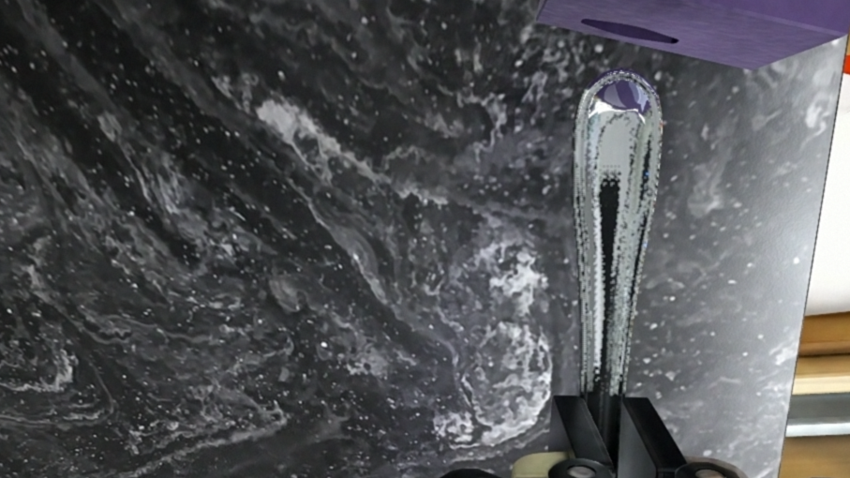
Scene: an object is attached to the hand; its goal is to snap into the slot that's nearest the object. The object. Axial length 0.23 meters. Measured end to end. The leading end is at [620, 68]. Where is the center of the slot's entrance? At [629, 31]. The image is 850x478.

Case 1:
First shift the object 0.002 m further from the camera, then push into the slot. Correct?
No. Tilt the object's back end 11° to the left and 4° further from the camera, pivoting on its leading end. Then make that move, and push it straight in.

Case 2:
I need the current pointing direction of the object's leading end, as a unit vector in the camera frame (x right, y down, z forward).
[0.02, -0.99, -0.13]

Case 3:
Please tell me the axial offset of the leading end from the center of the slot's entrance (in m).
0.008

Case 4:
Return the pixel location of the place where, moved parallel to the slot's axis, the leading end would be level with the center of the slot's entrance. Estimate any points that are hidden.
[630, 29]

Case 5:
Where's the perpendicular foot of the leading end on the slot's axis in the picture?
[620, 70]
